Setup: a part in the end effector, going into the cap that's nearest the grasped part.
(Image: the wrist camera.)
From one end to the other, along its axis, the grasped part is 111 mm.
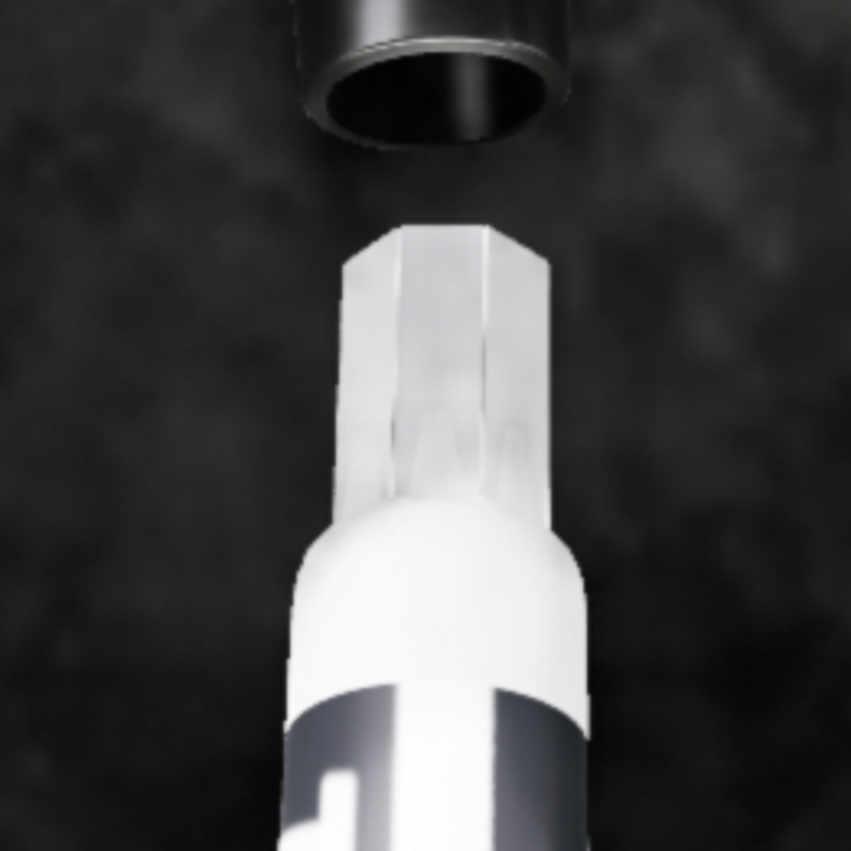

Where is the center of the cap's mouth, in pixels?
[436, 100]

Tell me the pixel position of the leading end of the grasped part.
[447, 288]

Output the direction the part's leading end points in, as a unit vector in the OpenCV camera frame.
[0.02, -0.94, 0.34]

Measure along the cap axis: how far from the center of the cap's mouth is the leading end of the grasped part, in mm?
10.4 mm

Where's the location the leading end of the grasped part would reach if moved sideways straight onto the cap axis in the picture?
[446, 270]

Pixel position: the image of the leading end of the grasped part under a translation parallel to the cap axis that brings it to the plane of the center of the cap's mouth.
[437, 121]

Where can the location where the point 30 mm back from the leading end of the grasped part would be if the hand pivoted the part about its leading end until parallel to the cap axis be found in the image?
[476, 778]

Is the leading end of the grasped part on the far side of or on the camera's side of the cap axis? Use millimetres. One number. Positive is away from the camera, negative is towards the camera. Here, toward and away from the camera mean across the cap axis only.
3.1

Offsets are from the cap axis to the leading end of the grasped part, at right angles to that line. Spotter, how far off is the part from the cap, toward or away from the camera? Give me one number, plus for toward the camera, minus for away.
-3.1 mm

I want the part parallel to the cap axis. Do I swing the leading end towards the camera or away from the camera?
Towards

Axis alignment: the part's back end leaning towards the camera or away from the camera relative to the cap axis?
Towards

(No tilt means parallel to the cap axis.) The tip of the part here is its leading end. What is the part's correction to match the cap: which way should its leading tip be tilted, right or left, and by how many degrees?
Left, 4 degrees
